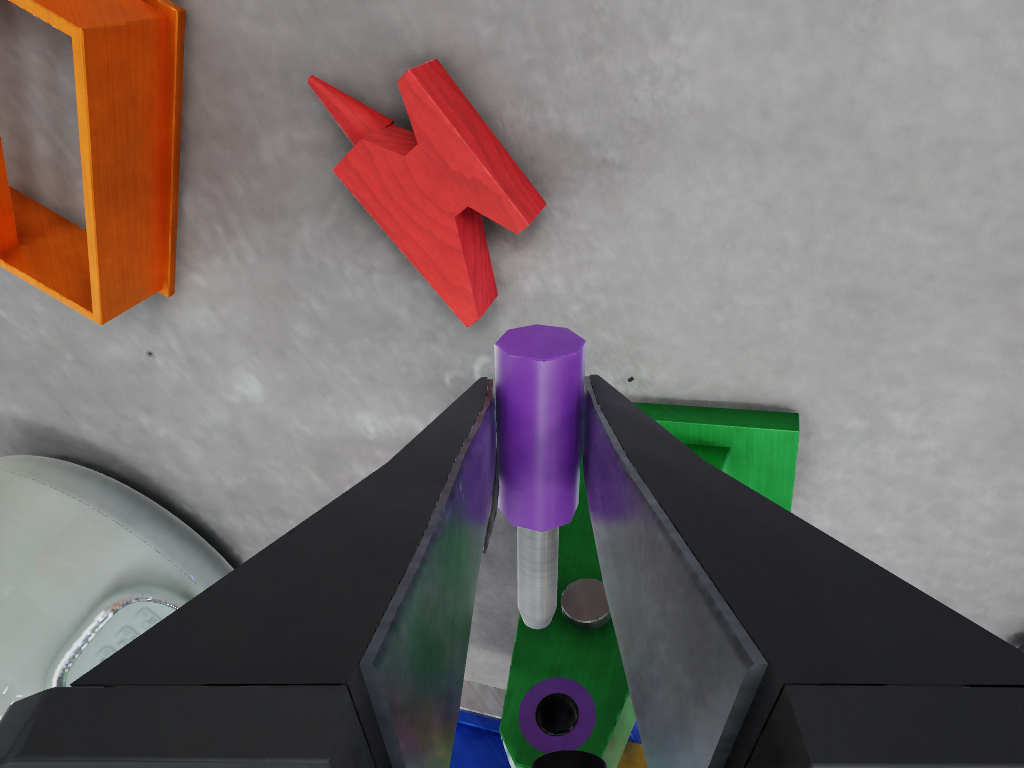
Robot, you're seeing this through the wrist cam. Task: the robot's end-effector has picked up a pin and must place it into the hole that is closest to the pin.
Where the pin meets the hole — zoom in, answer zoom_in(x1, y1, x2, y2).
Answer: zoom_in(370, 458, 680, 768)
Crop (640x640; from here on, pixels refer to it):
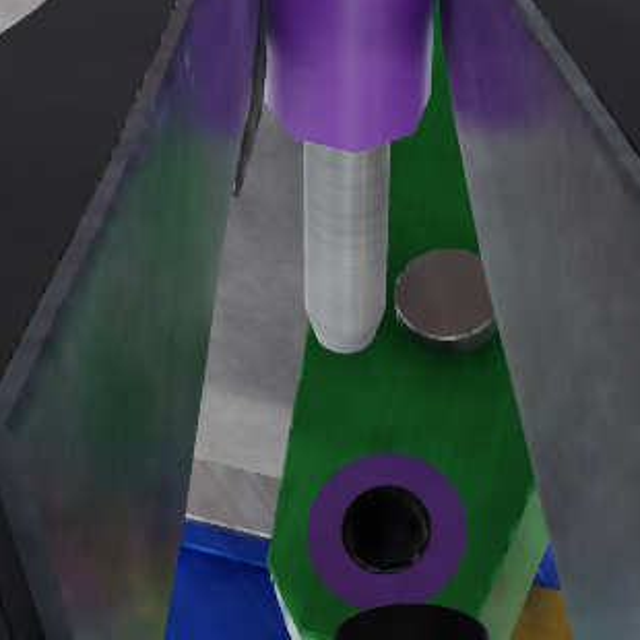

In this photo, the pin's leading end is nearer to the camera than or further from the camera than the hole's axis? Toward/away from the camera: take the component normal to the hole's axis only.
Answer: further

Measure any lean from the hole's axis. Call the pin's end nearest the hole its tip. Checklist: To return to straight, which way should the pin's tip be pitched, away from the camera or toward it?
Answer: The tip should be pitched 4° away from the camera.
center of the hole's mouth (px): (386,529)
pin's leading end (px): (344,332)
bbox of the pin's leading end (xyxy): [312, 307, 377, 358]
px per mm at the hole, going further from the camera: 8.7
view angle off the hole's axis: 30 degrees
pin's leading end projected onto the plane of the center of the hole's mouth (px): (387,505)
